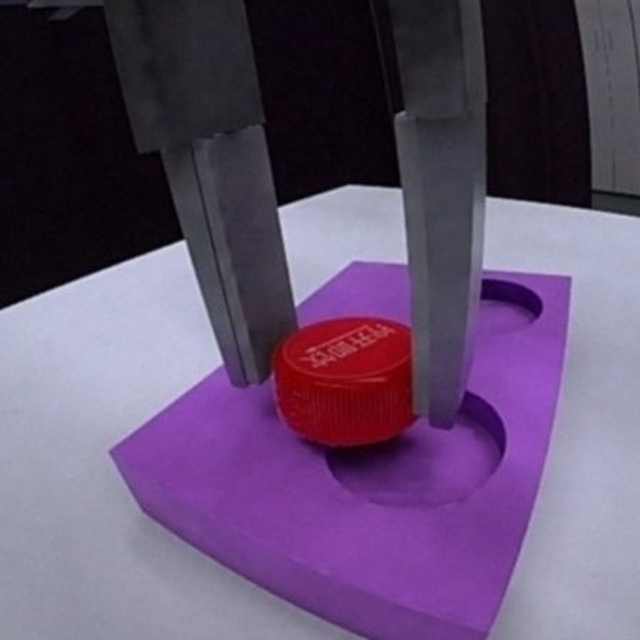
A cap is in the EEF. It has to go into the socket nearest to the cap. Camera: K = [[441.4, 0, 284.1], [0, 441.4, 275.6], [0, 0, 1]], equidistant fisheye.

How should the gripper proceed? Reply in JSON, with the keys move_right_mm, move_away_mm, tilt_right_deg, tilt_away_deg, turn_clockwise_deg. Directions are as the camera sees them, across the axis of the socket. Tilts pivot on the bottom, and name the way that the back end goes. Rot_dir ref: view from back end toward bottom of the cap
{"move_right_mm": 11.7, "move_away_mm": -6.9, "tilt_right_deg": -3, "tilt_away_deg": -5, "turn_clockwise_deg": 0}
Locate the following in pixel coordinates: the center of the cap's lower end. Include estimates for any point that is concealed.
(352, 400)
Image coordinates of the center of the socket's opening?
(415, 436)
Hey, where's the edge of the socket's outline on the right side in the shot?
(503, 423)
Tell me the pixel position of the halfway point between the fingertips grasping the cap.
(349, 375)
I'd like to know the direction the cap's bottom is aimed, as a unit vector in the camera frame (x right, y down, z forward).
[0.12, 0.95, 0.29]
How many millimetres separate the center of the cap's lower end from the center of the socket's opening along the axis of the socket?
5.1 mm
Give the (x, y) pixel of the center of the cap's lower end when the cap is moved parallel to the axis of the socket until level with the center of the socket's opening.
(354, 419)
